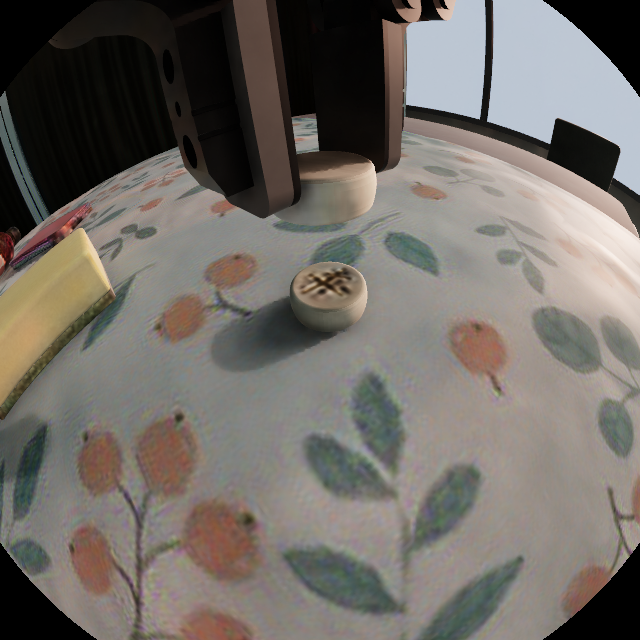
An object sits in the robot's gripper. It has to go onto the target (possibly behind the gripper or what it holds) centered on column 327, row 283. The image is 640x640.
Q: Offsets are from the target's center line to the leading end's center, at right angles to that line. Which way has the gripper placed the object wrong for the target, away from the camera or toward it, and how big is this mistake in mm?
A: Toward the camera, 3.9 mm.

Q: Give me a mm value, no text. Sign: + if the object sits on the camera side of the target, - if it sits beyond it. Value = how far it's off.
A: 3.9

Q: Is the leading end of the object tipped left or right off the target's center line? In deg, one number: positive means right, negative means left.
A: 0
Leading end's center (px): [321, 202]
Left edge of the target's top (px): [289, 285]
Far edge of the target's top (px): [326, 260]
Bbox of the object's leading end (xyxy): [270, 184, 373, 228]
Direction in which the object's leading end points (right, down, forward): [0.07, 0.64, 0.76]
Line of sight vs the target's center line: 49°
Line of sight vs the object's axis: 65°
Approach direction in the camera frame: [0.07, 0.66, 0.75]
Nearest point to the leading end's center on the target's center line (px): [321, 196]
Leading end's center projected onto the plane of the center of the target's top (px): [327, 291]
